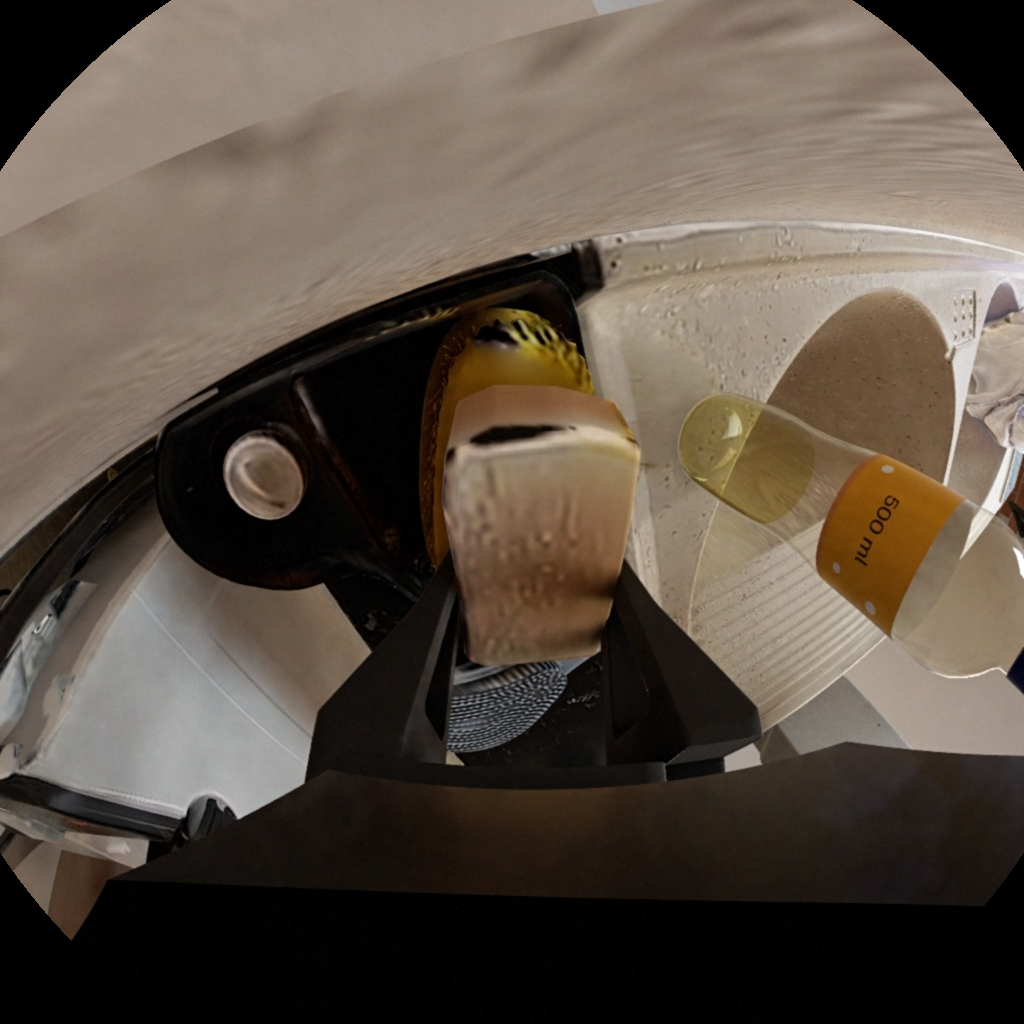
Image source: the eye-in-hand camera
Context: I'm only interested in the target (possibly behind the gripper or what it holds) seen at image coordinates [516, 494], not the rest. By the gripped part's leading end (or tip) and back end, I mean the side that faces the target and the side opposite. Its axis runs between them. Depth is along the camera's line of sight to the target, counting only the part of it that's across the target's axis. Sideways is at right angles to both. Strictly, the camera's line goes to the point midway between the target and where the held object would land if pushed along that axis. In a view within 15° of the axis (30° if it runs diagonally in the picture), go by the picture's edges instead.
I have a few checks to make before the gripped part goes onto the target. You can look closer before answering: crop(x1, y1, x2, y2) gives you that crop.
crop(380, 210, 840, 670)
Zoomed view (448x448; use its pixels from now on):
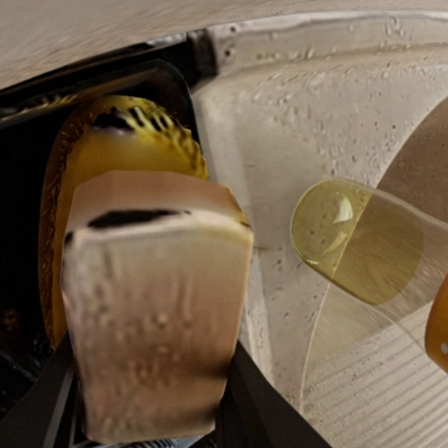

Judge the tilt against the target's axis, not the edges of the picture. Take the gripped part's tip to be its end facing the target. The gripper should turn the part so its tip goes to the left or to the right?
So the tip goes to the left.

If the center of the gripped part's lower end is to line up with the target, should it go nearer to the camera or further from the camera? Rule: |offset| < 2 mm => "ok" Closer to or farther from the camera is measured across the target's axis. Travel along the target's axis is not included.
ok

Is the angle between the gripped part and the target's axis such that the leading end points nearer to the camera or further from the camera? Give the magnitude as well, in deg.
nearer, 3°

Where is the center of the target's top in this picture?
(132, 277)

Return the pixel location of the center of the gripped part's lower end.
(148, 295)

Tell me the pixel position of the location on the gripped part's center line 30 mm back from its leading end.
(150, 363)

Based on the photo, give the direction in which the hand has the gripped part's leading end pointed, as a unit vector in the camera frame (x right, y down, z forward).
[0.02, -0.62, 0.78]

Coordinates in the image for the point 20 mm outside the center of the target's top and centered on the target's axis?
(147, 302)

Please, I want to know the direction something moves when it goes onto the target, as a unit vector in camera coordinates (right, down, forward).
[-0.24, -0.44, 0.86]

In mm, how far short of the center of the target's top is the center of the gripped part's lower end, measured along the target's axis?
16.8 mm
